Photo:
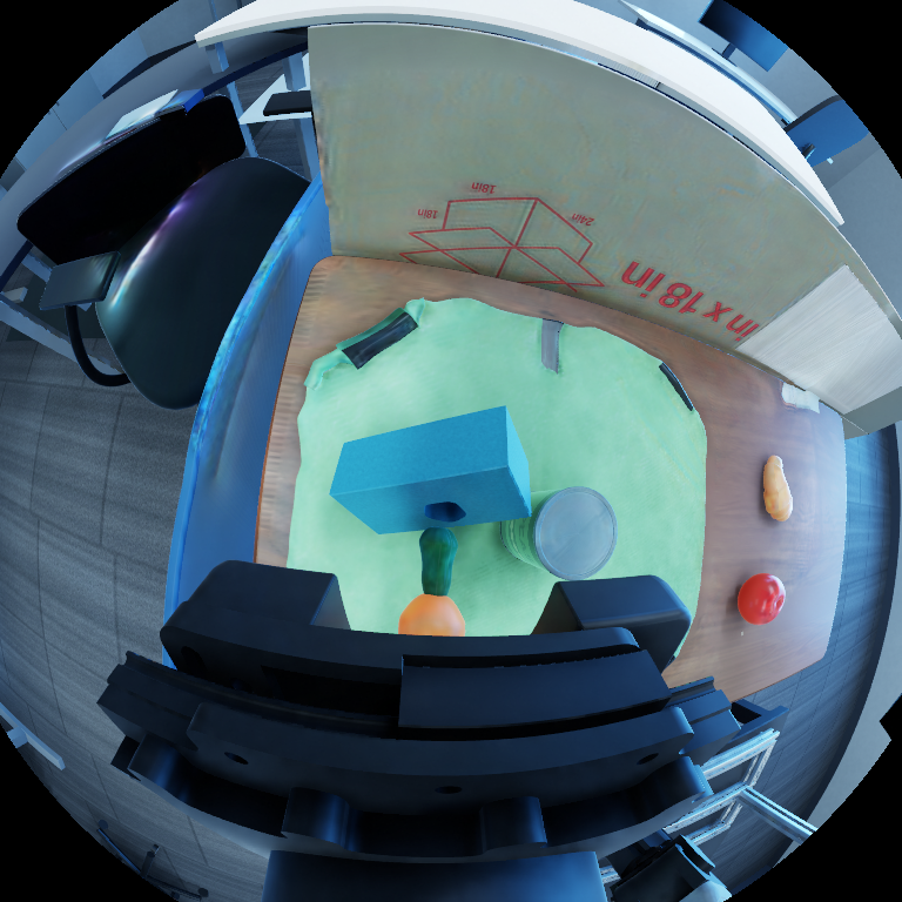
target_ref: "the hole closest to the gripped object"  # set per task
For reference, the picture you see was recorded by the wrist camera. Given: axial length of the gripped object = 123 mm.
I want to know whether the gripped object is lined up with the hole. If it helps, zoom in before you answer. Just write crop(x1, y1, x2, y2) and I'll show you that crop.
crop(350, 460, 530, 640)
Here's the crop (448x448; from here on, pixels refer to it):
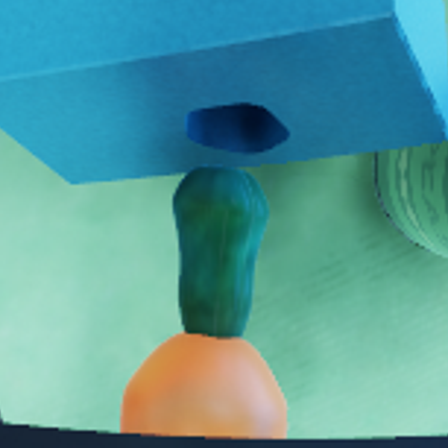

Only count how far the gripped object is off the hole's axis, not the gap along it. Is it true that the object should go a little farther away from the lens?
No

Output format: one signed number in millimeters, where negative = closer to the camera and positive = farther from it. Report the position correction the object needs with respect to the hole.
-6.4

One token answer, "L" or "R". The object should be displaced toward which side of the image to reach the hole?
R

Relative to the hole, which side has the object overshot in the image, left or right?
Left

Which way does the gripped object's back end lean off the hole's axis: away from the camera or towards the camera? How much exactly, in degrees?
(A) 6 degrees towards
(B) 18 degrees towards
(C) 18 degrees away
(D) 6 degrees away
C

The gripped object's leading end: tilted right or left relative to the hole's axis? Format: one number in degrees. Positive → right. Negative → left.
-1

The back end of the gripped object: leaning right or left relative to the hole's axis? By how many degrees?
right, 1 degree
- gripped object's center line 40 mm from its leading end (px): x=206, y=389
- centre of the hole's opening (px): x=236, y=129
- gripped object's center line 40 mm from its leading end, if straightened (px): x=202, y=387
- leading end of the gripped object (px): x=221, y=167
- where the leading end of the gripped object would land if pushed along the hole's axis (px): x=224, y=144
